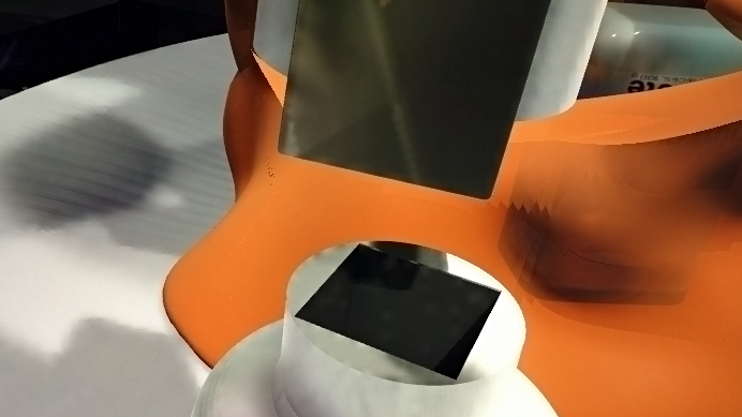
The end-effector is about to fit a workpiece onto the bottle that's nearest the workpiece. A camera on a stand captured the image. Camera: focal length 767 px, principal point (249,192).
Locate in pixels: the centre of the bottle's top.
(403,303)
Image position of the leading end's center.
(410,61)
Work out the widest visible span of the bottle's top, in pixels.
243 px
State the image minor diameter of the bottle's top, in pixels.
139 px
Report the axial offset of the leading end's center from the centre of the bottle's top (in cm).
3.0 cm
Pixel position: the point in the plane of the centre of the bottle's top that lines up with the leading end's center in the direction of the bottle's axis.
(379,262)
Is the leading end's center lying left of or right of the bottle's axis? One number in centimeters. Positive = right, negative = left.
-0.4
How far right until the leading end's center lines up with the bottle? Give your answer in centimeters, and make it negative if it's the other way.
0.4
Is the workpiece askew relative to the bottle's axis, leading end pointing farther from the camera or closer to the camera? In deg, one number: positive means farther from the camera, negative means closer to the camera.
-3
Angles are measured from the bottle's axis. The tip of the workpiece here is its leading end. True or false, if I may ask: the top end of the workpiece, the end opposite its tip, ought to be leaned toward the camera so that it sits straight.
True
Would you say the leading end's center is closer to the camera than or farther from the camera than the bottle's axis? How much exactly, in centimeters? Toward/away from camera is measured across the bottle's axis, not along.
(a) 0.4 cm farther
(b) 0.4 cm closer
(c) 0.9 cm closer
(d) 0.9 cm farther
d
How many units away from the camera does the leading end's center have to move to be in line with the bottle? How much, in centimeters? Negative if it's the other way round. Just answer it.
-0.9
